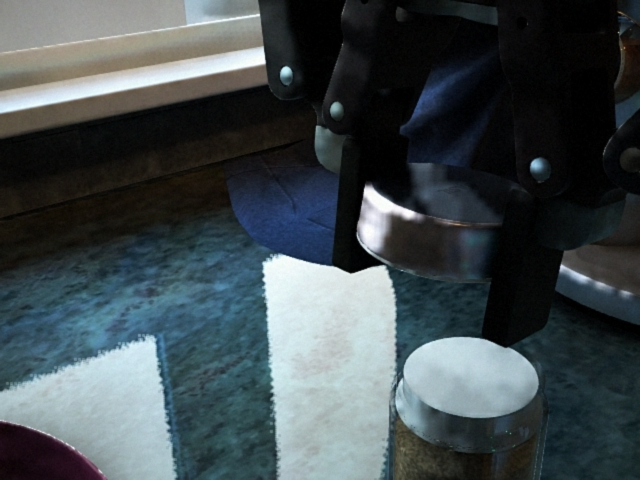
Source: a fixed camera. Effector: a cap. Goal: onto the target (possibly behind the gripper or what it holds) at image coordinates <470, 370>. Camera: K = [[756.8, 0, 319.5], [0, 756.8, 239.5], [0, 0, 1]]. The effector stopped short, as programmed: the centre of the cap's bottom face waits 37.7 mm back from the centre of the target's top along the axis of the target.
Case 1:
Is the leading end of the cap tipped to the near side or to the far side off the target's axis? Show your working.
If it were straight, the cap would be seen about 64° from end-on
It's seen about 67° from end-on
Its upper end leans 67 - 64 = 3° to the far side, so its leading end points to the near side
Answer: Near side

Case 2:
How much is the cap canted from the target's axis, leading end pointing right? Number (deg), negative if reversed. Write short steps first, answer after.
Leading end at (442, 243)
10 mm back along its center line: (448, 207)
If it were straight, that would be at (443, 208)
The difference has a component of 4.7 px right
At about 4.01 px/mm, that's 4.7 / 4.01 = 1.2 mm
Its upper end leans asin(1.2 / 10) = 7° that way, so its leading end points left
Answer: -7

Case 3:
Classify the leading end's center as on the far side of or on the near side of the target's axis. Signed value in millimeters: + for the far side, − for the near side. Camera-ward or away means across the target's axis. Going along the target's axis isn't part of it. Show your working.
Leading end at (442, 243), target at (470, 370)
Gap along the axis ≈ 37.7 mm
Pushed straight on, it lands at (436, 364)
Its miss has a component of 3.9 px to the far side
Scale that way ≈ 2.11 px/mm
Offset = 3.9 / 2.11 = 1.8 mm
Answer: 1.8
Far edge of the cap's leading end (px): (445, 213)
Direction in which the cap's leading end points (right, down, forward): [-0.10, 0.91, 0.41]
